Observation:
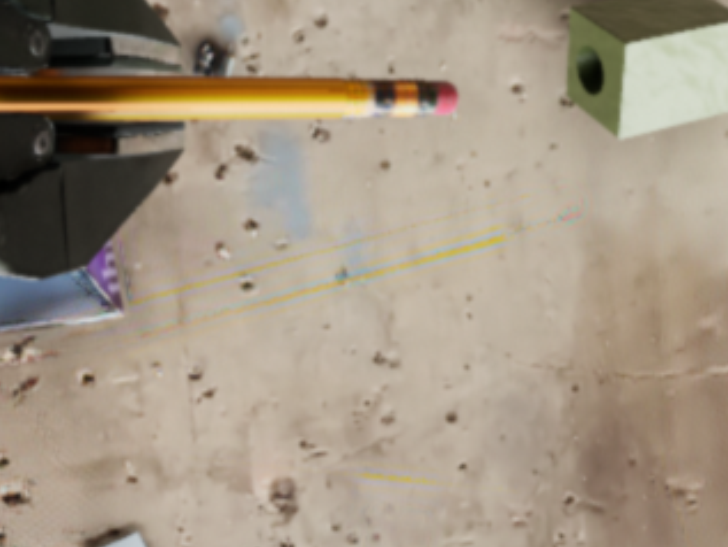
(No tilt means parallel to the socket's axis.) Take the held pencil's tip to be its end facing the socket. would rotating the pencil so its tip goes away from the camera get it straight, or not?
no
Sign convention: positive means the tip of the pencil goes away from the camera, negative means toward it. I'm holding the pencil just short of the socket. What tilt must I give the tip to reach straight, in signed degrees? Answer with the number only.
-4.7
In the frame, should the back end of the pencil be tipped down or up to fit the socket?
down
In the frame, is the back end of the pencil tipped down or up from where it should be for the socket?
up
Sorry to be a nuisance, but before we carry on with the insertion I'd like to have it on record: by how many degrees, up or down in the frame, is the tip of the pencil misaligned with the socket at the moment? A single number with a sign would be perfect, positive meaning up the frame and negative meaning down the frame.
-11.0°
